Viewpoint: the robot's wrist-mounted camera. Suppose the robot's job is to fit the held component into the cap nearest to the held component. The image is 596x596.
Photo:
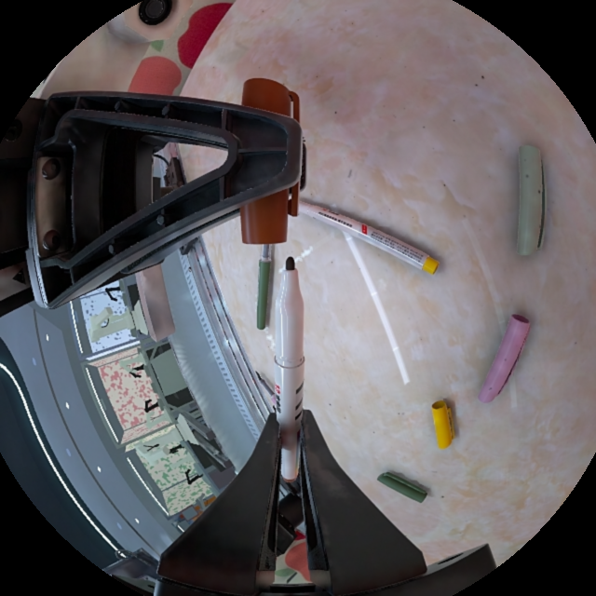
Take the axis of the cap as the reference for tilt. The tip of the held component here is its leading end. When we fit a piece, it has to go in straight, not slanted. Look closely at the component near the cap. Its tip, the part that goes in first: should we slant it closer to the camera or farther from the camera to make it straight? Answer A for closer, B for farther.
B
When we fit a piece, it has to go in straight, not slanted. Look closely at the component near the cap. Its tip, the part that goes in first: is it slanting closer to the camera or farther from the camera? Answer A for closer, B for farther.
A
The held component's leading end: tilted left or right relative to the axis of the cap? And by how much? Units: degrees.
0°
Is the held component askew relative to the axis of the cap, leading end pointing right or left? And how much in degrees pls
0°
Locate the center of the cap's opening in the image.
(264, 242)
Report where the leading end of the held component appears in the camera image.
(290, 256)
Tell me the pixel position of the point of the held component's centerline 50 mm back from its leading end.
(289, 394)
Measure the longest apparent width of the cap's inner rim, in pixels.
39 px
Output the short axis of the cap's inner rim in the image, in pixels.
4 px
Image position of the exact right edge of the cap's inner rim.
(284, 241)
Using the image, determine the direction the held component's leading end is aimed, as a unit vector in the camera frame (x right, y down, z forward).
[0.02, -0.91, -0.41]
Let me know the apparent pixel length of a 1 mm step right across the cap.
4.2
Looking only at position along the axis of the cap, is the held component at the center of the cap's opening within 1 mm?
No
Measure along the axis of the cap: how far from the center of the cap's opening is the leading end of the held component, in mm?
4.2 mm
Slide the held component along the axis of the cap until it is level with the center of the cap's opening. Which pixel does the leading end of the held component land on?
(290, 240)
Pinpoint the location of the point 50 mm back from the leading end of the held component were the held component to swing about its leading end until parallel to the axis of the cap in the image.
(291, 401)
